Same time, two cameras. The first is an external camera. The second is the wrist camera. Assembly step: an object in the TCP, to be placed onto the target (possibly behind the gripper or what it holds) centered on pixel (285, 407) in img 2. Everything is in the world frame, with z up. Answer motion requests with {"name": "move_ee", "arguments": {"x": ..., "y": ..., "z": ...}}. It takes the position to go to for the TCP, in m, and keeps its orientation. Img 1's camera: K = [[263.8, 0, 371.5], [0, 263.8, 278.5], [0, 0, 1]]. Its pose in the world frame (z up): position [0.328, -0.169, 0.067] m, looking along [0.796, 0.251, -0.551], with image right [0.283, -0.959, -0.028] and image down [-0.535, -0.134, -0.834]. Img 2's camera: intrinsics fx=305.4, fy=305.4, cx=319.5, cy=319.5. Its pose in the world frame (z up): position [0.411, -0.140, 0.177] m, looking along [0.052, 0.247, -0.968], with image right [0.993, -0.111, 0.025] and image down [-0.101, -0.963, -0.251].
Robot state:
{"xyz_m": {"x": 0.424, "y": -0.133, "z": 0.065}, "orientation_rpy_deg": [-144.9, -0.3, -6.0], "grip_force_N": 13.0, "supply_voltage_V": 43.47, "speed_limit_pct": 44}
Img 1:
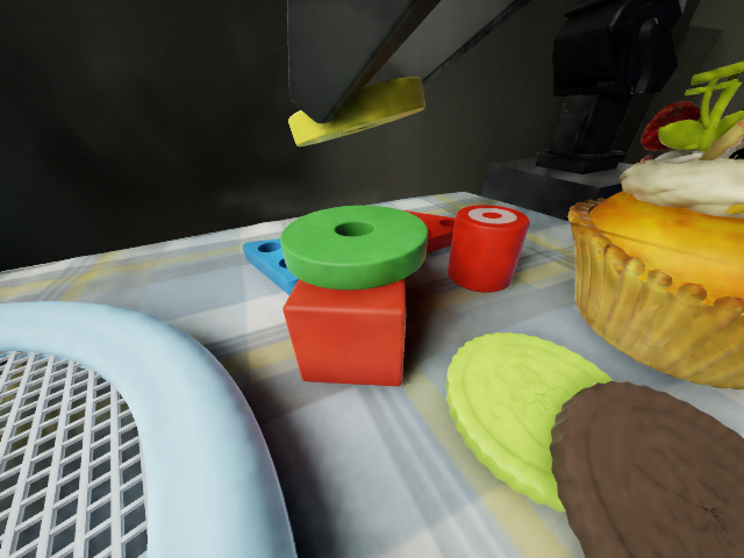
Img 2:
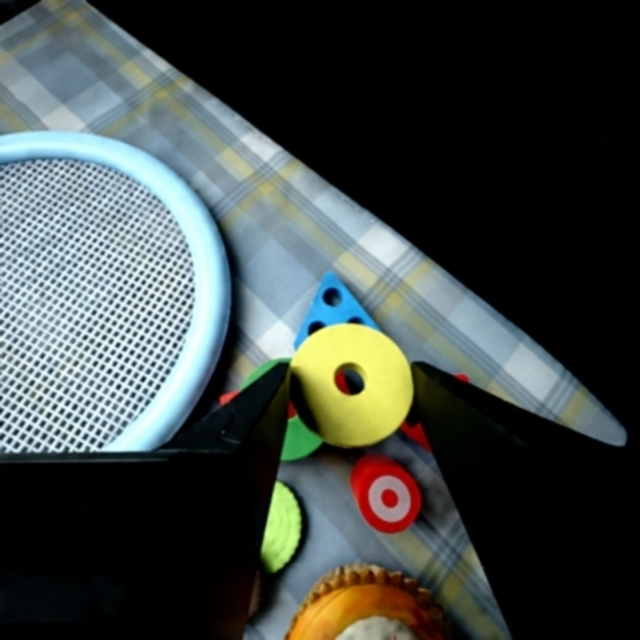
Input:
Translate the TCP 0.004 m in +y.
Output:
{"name": "move_ee", "arguments": {"x": 0.424, "y": -0.129, "z": 0.065}}
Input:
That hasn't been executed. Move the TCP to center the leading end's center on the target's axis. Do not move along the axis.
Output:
{"name": "move_ee", "arguments": {"x": 0.398, "y": -0.139, "z": 0.065}}
